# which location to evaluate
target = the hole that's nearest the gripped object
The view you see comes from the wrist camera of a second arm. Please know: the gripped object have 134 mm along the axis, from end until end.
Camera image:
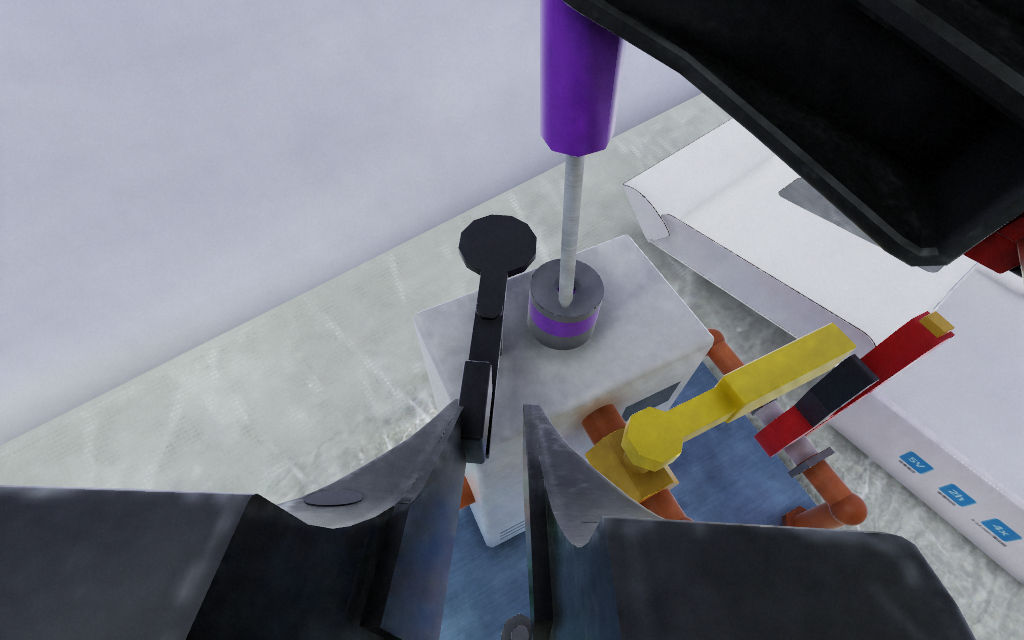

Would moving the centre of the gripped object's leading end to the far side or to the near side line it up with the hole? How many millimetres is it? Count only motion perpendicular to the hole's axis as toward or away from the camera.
far side, 9.5 mm

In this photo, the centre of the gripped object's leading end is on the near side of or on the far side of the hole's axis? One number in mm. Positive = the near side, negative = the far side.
9.5

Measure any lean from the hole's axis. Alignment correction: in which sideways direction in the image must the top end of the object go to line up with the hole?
Right

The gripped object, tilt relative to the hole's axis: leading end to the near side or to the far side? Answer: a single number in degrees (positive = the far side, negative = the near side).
-1
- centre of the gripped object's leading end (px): (565, 305)
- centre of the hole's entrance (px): (567, 286)
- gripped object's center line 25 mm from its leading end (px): (568, 258)
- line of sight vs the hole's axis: 38 deg
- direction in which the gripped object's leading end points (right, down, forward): [0.04, 0.58, 0.81]
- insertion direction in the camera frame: [-0.02, 0.55, 0.83]
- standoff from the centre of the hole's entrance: 0.9 mm
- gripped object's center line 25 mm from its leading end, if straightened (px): (573, 260)
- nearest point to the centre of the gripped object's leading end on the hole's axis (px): (567, 284)
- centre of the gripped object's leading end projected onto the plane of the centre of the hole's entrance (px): (564, 306)
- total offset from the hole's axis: 9.5 mm
